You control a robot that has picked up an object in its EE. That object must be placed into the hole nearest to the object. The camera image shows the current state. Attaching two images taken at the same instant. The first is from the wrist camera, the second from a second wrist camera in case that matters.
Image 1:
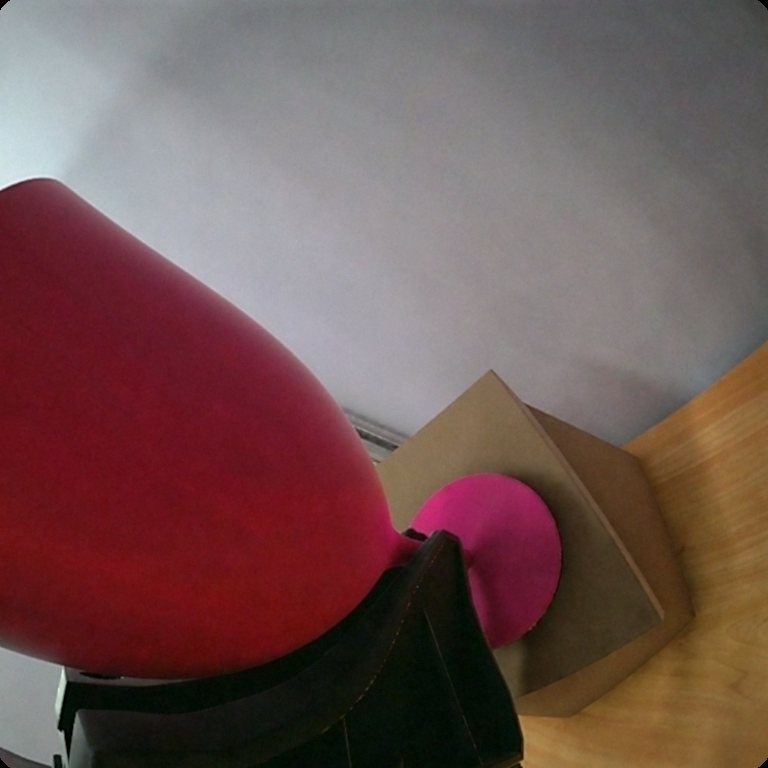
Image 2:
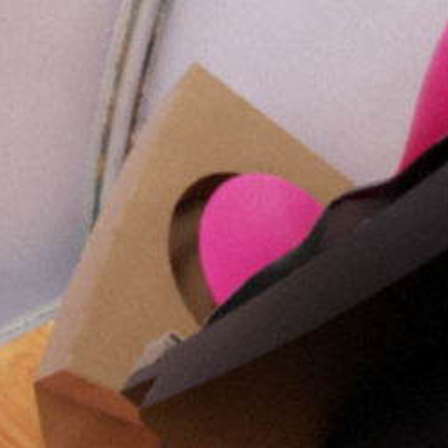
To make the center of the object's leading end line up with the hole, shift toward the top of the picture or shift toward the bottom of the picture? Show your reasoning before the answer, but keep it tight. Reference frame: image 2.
Leading end at (289, 265), hole at (263, 264)
Gap along the axis ≈ 10.4 mm
Pushed straight in, it lands at (270, 275)
Its miss has a component of 13.0 px toward the bottom of the picture
Scale that way ≈ 2.63 px/mm
Offset = 13.0 / 2.63 = 4.9 mm
=> up
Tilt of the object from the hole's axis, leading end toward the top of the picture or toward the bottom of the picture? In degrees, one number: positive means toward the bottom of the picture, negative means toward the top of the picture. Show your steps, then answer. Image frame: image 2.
Leading end at (289, 265)
10 mm back along its center line: (307, 255)
If it were straight, that would be at (307, 255)
The difference has a component of 0.5 px toward the top of the picture
At about 2.84 px/mm, that's 0.5 / 2.84 = 0.2 mm
Its rear end leans asin(0.2 / 10) = 1° that way, so its leading end points toward the bottom of the picture
=> 1
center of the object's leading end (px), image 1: (473, 561)
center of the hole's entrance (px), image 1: (474, 563)
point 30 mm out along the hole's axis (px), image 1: (436, 556)
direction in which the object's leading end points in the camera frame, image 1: [0.68, 0.43, 0.59]
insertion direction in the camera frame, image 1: [0.66, 0.45, 0.60]
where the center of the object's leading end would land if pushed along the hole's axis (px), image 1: (484, 563)
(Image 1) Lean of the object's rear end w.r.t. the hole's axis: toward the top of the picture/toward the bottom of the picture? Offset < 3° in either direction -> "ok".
ok
